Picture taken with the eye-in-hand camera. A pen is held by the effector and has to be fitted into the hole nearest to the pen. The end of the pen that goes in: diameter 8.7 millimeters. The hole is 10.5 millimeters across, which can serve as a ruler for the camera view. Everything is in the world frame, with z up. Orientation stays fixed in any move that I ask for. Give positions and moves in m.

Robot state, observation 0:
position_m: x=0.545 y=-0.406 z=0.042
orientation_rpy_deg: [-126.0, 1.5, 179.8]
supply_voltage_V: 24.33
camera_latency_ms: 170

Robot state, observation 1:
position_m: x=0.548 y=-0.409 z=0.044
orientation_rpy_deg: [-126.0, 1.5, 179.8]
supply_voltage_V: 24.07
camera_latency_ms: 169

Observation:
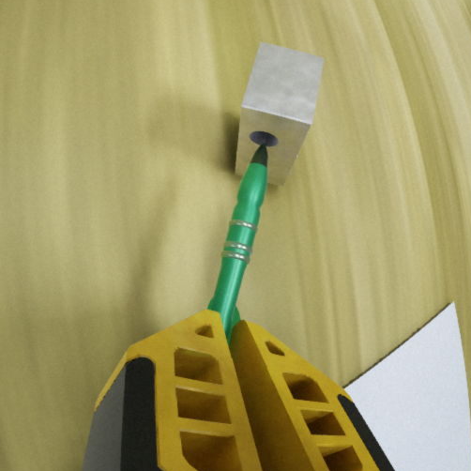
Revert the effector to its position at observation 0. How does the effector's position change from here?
x=-0.003 y=0.003 z=-0.002
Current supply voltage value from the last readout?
24.07 V
